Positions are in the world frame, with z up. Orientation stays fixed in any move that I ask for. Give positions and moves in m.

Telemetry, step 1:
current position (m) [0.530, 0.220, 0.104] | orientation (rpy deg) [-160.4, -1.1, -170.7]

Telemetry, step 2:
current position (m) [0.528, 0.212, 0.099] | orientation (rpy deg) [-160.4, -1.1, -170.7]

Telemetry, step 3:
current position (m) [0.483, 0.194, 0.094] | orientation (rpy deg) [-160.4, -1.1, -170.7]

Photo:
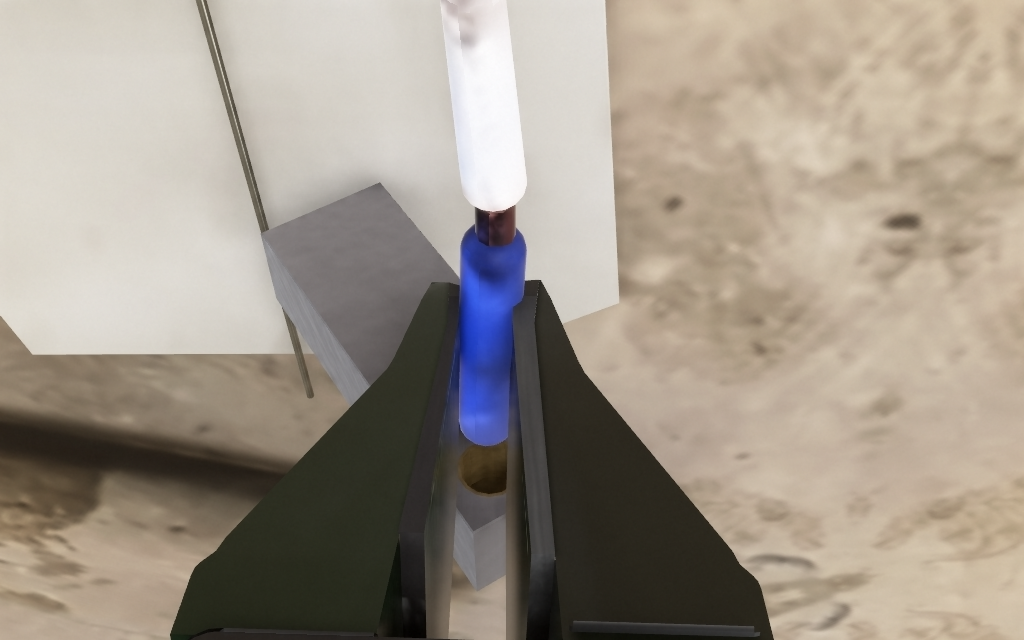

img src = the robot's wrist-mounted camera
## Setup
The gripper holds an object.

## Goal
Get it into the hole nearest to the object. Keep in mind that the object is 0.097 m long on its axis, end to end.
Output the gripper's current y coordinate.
0.194 m
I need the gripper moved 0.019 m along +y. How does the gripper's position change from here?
[0.000, 0.019, 0.000]
